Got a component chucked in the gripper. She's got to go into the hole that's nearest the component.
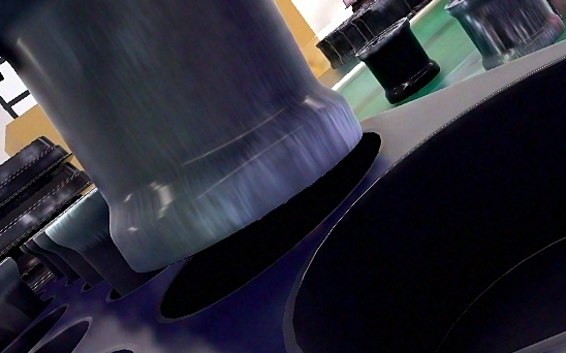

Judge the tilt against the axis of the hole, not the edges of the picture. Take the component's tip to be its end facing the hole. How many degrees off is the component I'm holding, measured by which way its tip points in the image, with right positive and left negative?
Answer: -8°
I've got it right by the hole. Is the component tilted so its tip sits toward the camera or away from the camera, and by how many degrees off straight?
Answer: Tip toward the camera, 2°
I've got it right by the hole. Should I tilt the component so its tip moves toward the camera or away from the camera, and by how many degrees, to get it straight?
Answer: Tip away from the camera, 2°
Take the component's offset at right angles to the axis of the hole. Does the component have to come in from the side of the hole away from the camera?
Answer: Yes
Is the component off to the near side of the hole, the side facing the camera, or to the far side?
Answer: far
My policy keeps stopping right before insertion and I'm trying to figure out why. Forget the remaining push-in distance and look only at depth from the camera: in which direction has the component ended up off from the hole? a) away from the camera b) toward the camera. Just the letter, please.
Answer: a
